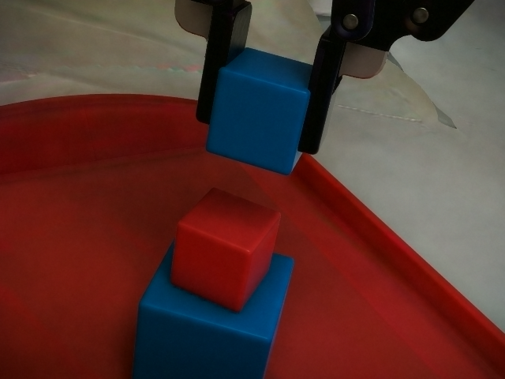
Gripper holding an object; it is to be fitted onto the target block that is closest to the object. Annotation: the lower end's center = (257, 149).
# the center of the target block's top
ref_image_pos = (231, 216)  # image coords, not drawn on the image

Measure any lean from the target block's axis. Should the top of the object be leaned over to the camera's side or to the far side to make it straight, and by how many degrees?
To the camera's side, 5 degrees.

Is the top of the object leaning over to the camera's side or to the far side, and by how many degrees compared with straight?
To the far side, 5 degrees.

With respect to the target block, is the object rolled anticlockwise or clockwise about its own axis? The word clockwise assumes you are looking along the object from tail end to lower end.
Anticlockwise

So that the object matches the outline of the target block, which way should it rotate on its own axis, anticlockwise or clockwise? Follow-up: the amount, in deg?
Clockwise, 7°

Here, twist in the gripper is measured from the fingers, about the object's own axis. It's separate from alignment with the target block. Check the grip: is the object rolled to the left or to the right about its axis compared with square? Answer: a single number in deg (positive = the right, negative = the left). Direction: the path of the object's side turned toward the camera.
-1

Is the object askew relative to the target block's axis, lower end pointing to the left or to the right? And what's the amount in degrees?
Left, 1°

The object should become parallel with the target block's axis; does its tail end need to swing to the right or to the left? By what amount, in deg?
Left, 1°
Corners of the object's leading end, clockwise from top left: (230, 123), (307, 145), (289, 178), (203, 152)
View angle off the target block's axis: 55°
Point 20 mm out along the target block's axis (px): (239, 170)
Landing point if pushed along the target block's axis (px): (244, 217)
